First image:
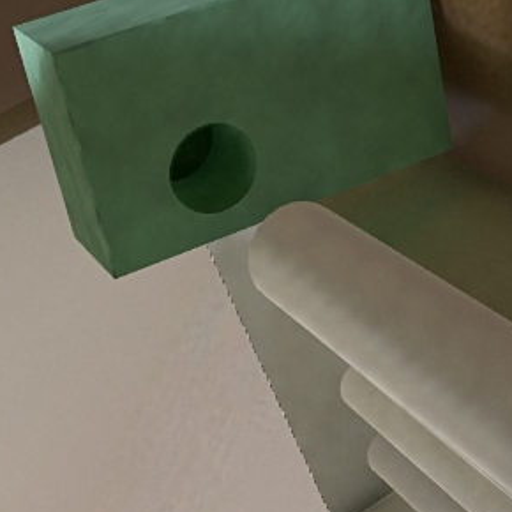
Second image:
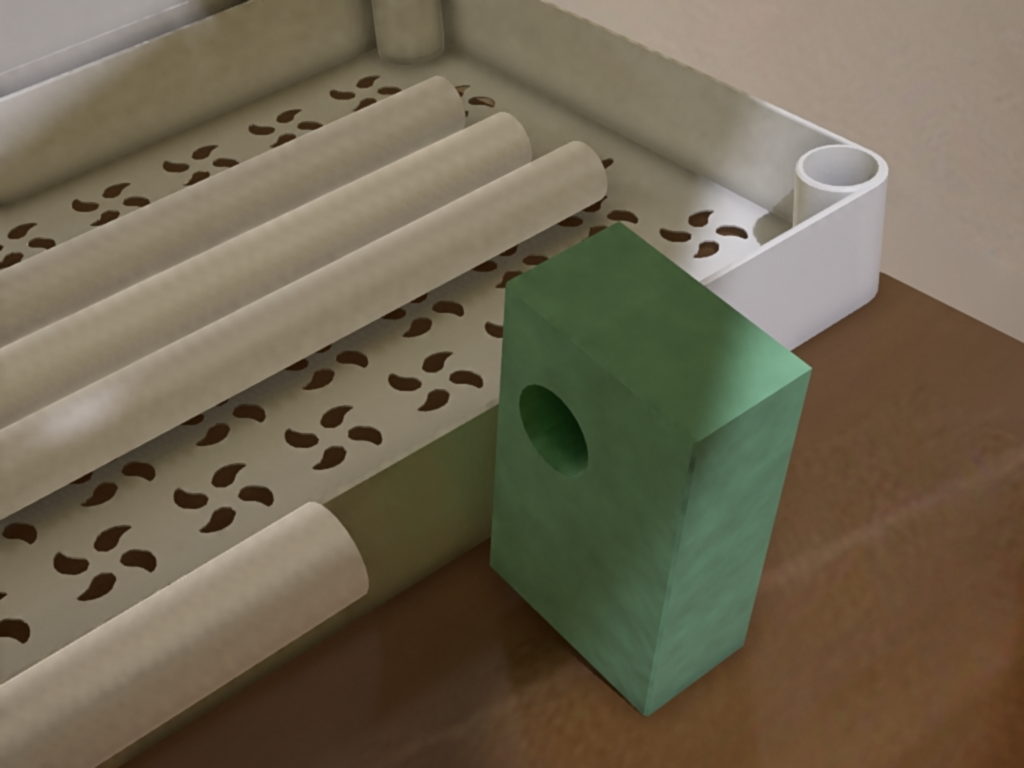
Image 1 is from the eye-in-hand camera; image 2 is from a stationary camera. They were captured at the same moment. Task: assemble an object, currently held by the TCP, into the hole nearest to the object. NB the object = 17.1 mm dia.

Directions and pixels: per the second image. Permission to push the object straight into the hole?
No. Shift the object 1.9 mm toward the bottom of the picture and 5.1 mm away from the viewer. Then guide it straight in.
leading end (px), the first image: [296, 252]
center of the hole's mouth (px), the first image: [213, 168]
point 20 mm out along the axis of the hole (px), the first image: [256, 198]
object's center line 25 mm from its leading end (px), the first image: [373, 306]
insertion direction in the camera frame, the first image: [-0.45, -0.30, 0.84]
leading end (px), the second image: [335, 549]
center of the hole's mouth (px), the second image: [553, 431]
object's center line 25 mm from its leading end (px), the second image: [202, 631]
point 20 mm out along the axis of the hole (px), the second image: [464, 485]
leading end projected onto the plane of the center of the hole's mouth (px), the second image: [559, 414]
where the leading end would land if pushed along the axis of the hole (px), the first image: [187, 172]
